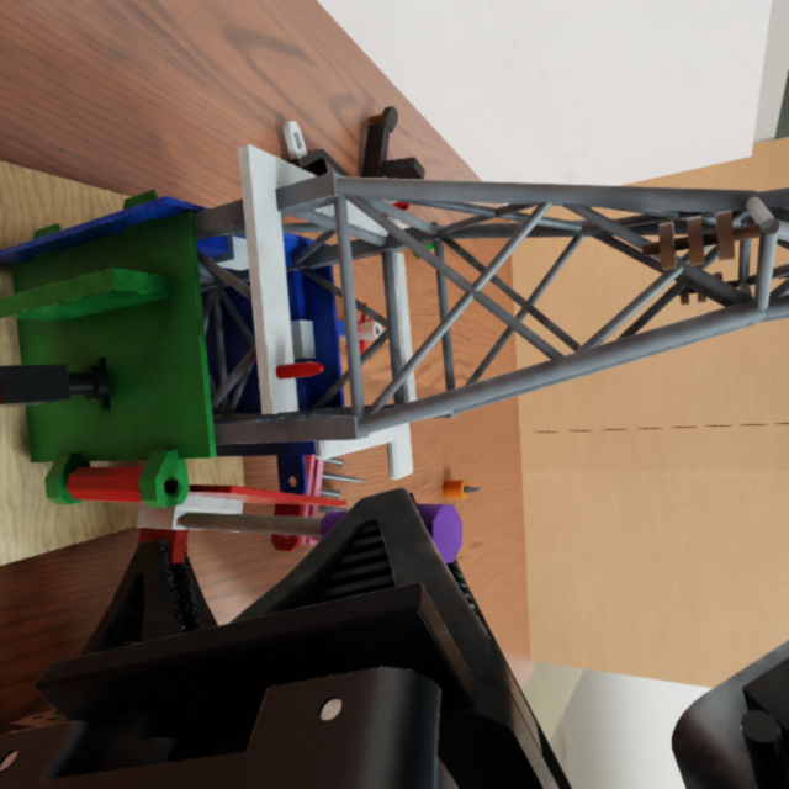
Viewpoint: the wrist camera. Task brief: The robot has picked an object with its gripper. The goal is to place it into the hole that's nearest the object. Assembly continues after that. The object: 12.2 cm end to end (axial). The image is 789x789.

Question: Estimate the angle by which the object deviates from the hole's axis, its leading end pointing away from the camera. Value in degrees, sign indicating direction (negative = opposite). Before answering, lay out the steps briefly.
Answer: If it were straight, the object would be seen about 41° from end-on
It's seen about 33° from end-on
Its tail end leans 41 - 33 = 8° nearer to the camera, so its leading end points further from the camera
=> 8
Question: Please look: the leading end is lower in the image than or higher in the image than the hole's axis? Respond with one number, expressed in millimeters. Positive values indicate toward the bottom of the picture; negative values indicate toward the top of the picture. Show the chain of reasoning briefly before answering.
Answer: Leading end at (179, 519), hole at (173, 485)
Gap along the axis ≈ 4.1 mm
Pushed straight in, it lands at (172, 519)
Its miss has a component of 34.0 px toward the bottom of the picture
Scale that way ≈ 2.6 px/mm
Offset = 34.0 / 2.6 = 13.1 mm
=> 13.1
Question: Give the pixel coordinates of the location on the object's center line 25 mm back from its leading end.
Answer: (219, 521)
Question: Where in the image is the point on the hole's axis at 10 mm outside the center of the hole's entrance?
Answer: (191, 485)
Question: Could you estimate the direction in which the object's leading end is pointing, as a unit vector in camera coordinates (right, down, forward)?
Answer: [-0.80, 0.10, 0.59]
